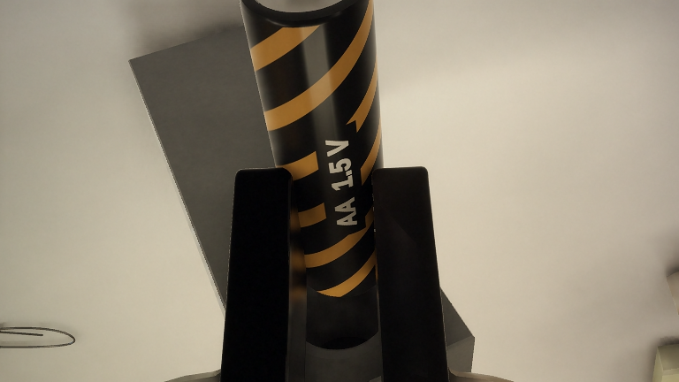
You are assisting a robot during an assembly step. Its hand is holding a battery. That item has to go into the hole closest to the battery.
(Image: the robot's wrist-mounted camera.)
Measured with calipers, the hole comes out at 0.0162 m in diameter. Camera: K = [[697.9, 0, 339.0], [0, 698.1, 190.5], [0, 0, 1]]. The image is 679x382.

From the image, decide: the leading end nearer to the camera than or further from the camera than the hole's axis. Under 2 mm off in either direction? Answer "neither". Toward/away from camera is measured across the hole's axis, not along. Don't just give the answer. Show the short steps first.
Leading end at (343, 261), hole at (338, 305)
Gap along the axis ≈ 7.7 mm
Pushed straight in, it lands at (347, 291)
Its miss has a component of 13.5 px further from the camera
Scale that way ≈ 5.06 px/mm
Offset = 13.5 / 5.06 = 2.7 mm
So: further
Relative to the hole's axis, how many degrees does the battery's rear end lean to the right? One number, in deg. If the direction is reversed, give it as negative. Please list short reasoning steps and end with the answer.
Leading end at (343, 261)
30 mm back along its center line: (323, 116)
If it were straight, that would be at (326, 113)
The difference has a component of 3.3 px to the left
At about 7.98 px/mm, that's 3.3 / 7.98 = 0.4 mm
Its rear end leans asin(0.4 / 30) = 1° that way, so its leading end points to the right
So: -1
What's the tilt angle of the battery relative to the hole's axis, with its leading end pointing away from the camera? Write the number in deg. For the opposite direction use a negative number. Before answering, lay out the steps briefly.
If it were straight, the battery would be seen about 38° from end-on
It's seen about 38° from end-on
Its rear end leans 38 - 38 = 0°
So: 0
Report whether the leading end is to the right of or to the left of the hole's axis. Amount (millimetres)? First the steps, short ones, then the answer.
Leading end at (343, 261), hole at (338, 305)
Gap along the axis ≈ 7.7 mm
Pushed straight in, it lands at (347, 291)
Its miss has a component of 10.7 px to the right
Scale that way ≈ 6.14 px/mm
Offset = 10.7 / 6.14 = 1.7 mm
So: right, 1.7 mm
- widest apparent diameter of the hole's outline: 100 px
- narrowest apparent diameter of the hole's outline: 83 px
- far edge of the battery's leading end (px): (339, 227)
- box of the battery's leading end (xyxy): [298, 226, 389, 300]
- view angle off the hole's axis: 35°
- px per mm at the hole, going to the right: 6.2
